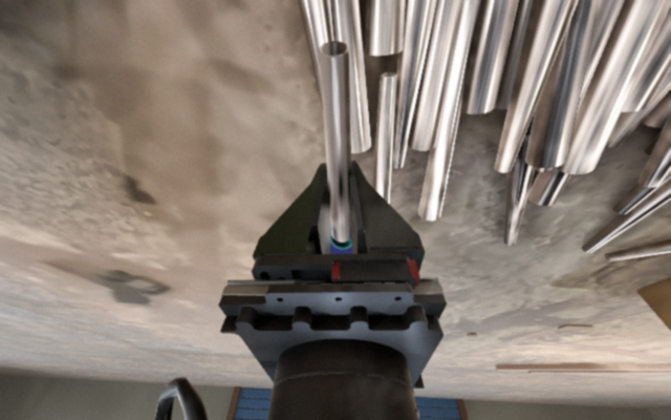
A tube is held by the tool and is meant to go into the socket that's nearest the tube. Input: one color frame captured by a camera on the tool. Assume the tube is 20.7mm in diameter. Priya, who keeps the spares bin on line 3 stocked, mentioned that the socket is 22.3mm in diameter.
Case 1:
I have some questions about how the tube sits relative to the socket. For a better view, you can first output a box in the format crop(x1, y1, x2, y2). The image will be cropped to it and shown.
crop(300, 170, 410, 280)
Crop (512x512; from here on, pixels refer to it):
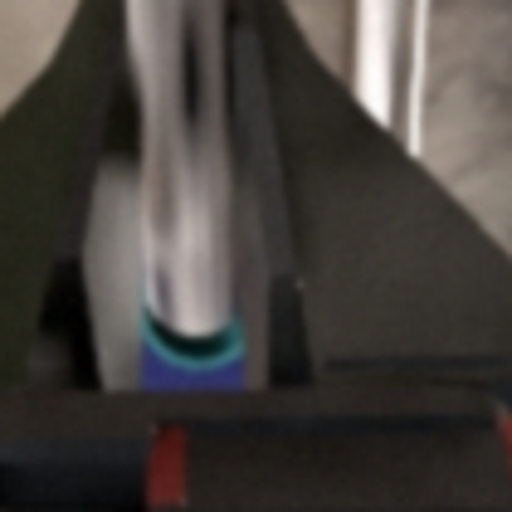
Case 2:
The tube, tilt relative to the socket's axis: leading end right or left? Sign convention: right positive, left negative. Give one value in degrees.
-6
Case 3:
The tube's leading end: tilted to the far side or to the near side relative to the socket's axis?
near side
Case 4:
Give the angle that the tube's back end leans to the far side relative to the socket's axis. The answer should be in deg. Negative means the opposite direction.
6
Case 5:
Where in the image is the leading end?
(196, 288)
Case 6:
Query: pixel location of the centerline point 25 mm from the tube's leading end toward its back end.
(193, 234)
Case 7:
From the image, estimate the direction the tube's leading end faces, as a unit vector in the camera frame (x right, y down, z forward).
[0.04, 0.49, 0.87]
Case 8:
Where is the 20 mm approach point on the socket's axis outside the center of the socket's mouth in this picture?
(190, 277)
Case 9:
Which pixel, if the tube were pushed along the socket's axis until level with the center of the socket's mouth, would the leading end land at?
(198, 293)
